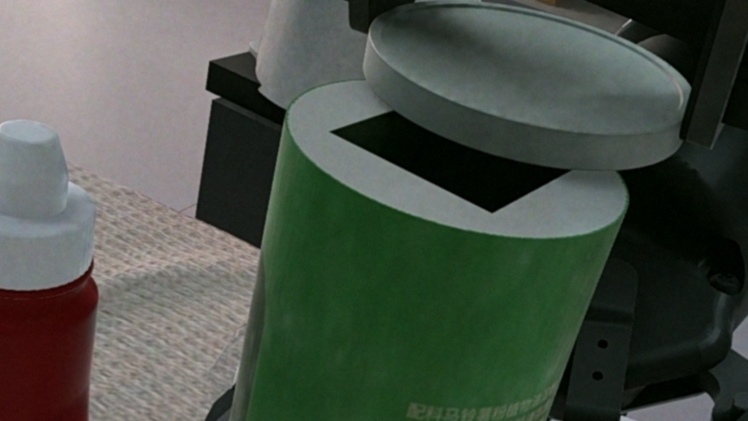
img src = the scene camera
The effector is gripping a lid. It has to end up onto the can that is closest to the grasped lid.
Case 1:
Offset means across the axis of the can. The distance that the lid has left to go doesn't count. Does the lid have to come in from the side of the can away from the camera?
Yes
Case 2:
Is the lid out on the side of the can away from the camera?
Yes
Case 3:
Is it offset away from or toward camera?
Away
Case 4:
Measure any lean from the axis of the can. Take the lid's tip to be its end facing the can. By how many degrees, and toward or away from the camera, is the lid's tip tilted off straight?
3 degrees, away from the camera.
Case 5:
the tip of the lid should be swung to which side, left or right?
left
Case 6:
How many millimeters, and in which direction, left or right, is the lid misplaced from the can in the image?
9.2 mm, right
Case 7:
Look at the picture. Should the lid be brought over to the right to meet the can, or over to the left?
left
